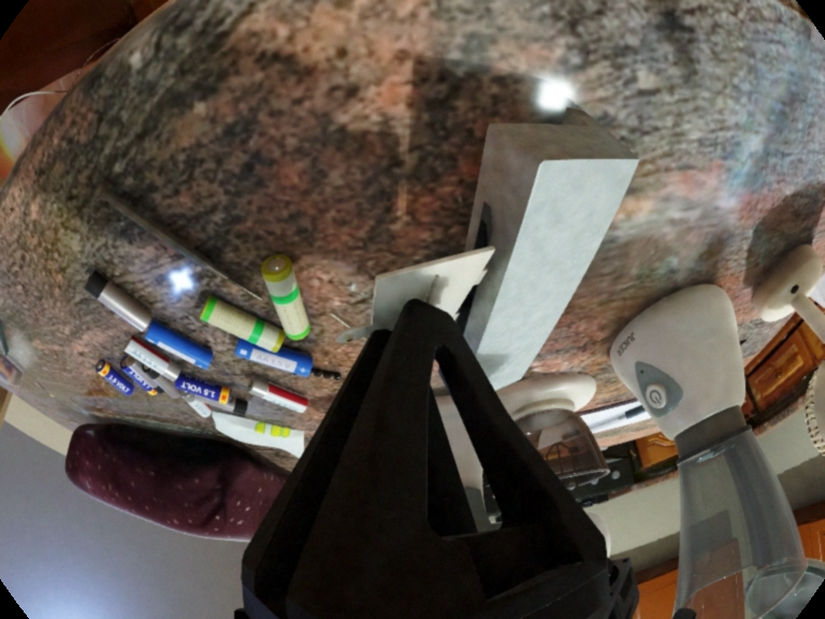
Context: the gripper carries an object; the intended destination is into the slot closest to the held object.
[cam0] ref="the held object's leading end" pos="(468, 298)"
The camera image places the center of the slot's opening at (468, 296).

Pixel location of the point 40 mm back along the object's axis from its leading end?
(348, 335)

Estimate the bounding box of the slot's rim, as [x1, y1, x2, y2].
[453, 219, 487, 345]

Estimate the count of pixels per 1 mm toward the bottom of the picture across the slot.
3.0

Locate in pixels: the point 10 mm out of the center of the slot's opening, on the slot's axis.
(441, 304)

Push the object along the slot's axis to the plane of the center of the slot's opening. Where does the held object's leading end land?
(472, 297)

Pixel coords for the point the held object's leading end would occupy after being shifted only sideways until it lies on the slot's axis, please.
(464, 297)

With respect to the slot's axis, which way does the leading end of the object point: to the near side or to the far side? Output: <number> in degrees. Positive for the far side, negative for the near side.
1

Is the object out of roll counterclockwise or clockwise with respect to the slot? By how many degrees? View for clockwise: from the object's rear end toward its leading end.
clockwise, 14°

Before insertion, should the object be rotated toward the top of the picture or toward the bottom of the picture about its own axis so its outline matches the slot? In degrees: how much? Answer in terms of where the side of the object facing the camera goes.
up, 14°

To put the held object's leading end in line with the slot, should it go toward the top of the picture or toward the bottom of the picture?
up

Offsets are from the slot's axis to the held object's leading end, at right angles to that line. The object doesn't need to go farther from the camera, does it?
Yes, it does.
